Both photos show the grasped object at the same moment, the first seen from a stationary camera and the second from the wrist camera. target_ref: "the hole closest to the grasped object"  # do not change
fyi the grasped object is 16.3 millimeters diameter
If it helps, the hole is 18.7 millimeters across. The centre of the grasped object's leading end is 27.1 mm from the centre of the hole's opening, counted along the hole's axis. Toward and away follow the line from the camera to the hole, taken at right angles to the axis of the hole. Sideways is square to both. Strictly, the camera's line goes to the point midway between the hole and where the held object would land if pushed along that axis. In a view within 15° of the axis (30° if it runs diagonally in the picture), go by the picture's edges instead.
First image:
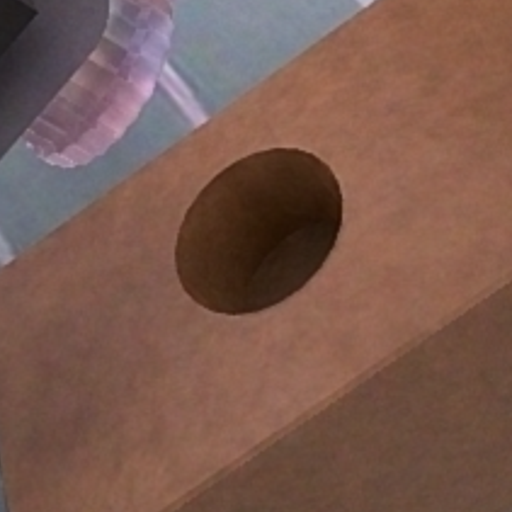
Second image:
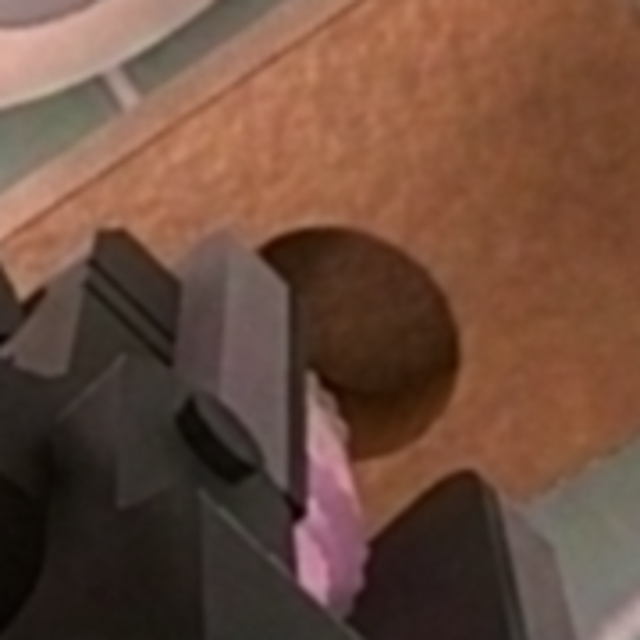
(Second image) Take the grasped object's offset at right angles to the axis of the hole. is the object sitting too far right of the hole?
no

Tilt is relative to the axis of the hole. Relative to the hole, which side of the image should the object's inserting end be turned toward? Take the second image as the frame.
Right

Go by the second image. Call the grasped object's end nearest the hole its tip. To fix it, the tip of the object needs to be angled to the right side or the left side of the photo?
It needs to be angled to the right side.

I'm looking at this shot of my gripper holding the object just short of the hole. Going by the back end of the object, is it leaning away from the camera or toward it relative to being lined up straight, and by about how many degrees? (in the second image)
Toward the camera, 13°

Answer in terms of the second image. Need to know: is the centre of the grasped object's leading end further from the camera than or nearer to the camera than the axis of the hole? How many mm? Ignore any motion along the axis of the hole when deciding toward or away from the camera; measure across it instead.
nearer, 1 mm

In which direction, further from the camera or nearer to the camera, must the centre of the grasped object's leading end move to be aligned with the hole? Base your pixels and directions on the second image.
further
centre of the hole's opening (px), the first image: (256, 227)
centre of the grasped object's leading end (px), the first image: (111, 78)
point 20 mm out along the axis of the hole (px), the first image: (147, 111)
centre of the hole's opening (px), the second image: (336, 344)
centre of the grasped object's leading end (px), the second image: (225, 453)
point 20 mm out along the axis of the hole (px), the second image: (275, 445)
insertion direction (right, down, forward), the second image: [0.30, -0.22, 0.93]
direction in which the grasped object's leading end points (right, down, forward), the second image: [0.00, -0.15, 0.99]
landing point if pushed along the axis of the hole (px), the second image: (312, 316)
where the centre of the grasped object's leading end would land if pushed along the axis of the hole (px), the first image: (267, 244)
